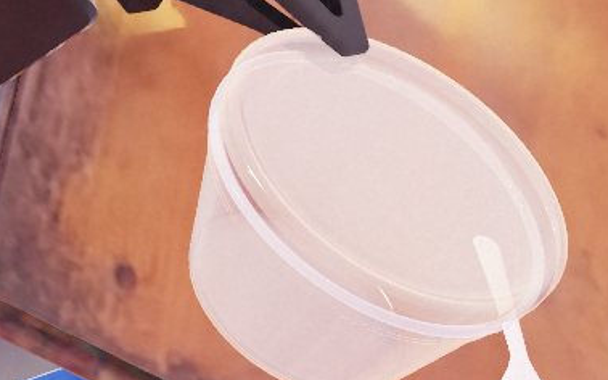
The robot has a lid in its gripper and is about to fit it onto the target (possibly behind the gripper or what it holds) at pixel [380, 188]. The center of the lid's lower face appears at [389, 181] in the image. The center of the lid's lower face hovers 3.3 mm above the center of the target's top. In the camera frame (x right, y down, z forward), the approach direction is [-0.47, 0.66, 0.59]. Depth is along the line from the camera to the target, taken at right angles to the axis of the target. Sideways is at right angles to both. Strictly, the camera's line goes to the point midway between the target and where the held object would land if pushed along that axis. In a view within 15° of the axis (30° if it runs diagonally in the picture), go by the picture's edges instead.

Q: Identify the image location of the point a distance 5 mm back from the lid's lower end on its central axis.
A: [396, 172]
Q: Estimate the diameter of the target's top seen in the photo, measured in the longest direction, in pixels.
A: 383 px
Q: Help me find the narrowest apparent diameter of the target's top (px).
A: 211 px
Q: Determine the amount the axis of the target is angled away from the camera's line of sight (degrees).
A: 56°
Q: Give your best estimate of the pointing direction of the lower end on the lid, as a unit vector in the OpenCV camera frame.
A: [-0.46, 0.67, 0.59]
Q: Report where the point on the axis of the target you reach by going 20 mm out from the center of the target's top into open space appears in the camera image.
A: [407, 151]
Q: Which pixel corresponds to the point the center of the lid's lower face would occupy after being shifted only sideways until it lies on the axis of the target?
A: [385, 182]
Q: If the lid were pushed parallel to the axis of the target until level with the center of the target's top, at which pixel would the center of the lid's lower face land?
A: [385, 187]
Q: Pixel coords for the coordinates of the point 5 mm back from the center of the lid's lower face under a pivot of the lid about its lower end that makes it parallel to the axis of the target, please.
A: [396, 172]
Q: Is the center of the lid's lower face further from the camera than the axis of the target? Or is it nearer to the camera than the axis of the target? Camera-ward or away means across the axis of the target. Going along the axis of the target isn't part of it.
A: further
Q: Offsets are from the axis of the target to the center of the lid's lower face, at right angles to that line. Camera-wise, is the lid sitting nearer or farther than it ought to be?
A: farther
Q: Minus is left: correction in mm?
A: -1.1 mm
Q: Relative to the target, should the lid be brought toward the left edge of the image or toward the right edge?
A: It should be brought toward the left edge.
